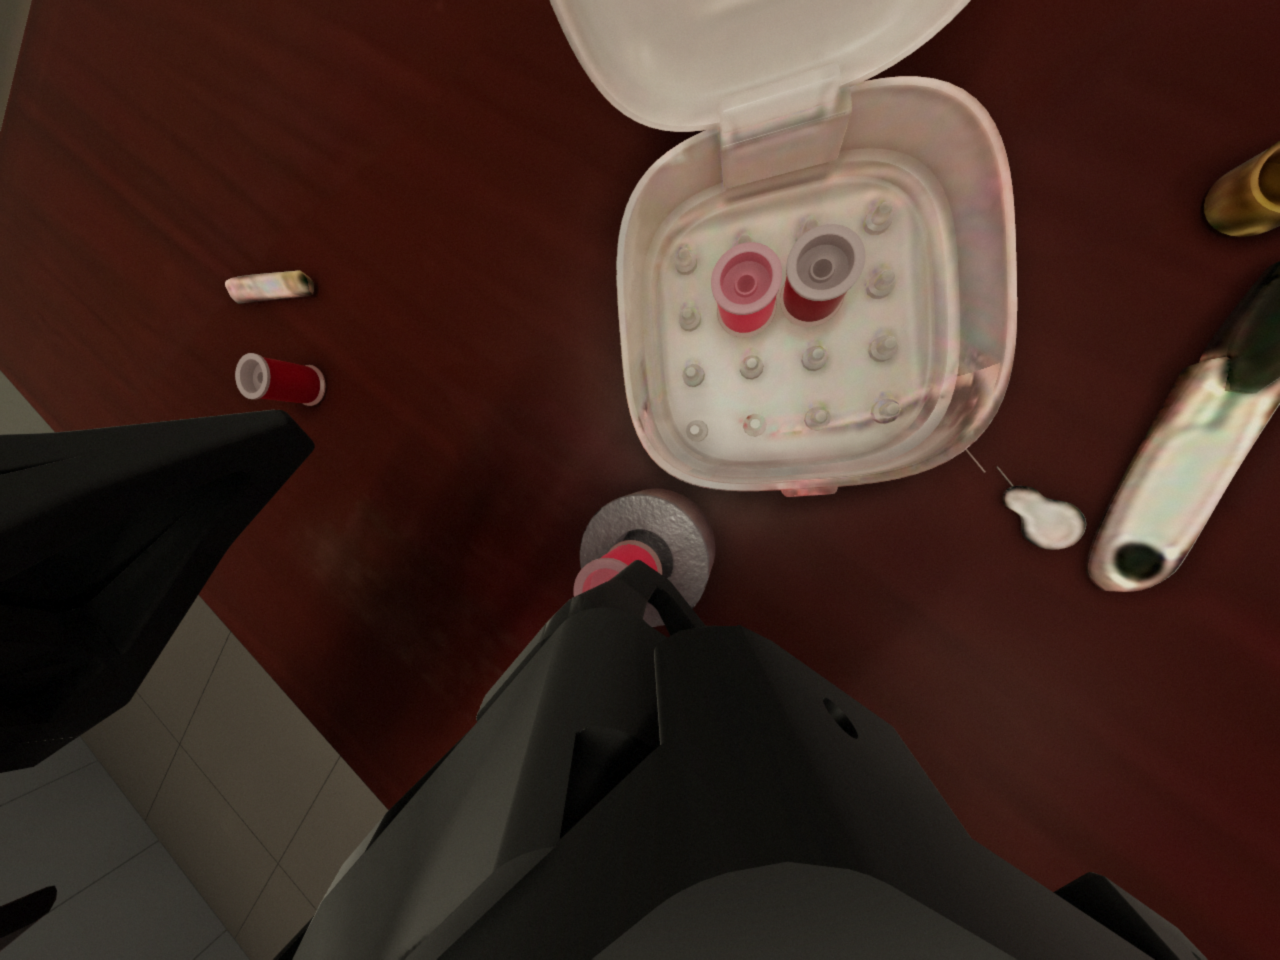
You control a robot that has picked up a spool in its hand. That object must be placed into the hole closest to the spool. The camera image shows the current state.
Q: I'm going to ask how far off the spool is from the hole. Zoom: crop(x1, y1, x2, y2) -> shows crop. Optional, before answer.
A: crop(560, 500, 700, 640)
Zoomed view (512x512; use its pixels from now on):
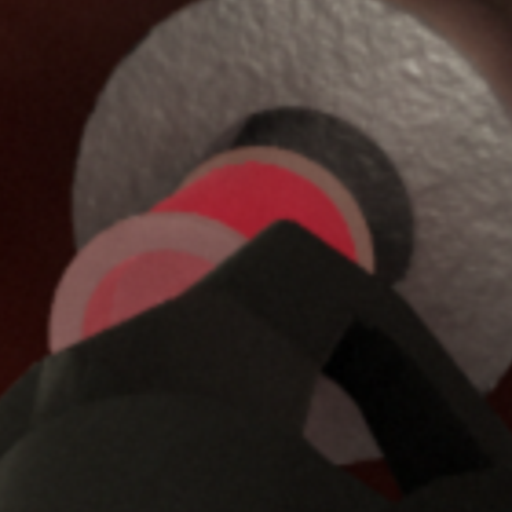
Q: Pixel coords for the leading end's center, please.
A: (267, 254)
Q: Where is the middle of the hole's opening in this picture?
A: (296, 224)
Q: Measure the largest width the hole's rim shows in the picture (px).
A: 242 px
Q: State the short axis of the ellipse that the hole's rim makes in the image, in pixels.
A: 222 px
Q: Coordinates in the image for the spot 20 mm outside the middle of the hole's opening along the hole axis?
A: (237, 282)
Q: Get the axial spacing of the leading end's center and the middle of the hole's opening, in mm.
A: 2 mm
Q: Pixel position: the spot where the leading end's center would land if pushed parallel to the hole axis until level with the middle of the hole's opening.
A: (271, 250)
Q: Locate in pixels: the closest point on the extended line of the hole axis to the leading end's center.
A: (292, 228)
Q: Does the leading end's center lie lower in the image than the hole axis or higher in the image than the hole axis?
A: Lower
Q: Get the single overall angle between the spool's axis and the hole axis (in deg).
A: 0°
